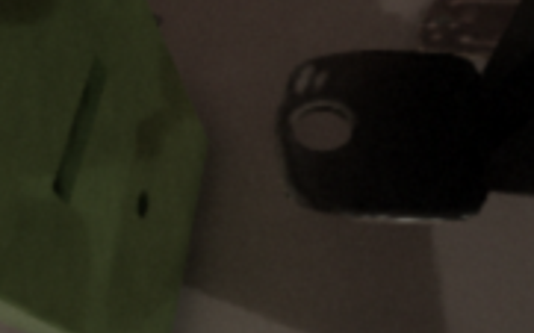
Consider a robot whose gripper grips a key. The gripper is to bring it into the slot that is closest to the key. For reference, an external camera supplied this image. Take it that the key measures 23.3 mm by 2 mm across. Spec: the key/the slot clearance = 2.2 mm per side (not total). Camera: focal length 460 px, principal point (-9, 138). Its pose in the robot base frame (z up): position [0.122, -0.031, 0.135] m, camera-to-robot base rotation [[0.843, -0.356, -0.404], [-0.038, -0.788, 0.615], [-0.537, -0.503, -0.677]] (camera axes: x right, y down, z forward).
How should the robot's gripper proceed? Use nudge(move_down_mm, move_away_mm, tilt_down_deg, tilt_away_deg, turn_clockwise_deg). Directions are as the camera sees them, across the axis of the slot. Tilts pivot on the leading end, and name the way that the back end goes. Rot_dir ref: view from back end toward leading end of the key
nudge(0.1, -3.2, -1, -5, 9)

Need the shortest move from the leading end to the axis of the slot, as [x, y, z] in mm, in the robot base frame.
[-0.8, -1.6, 2.7]

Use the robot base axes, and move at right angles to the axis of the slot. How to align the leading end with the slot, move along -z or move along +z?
+z

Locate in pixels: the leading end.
(274, 128)

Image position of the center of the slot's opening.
(82, 126)

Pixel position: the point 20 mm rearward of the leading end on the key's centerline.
(473, 135)

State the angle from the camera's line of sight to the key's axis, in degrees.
88°

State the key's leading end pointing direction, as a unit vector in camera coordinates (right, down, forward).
[-0.83, -0.05, 0.56]

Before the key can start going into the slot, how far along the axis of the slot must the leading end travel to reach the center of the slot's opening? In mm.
28.4 mm

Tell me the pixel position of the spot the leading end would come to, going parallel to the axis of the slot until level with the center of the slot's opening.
(91, 125)

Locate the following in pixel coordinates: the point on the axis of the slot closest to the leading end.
(270, 129)

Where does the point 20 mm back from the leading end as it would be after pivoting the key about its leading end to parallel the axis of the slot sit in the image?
(478, 131)
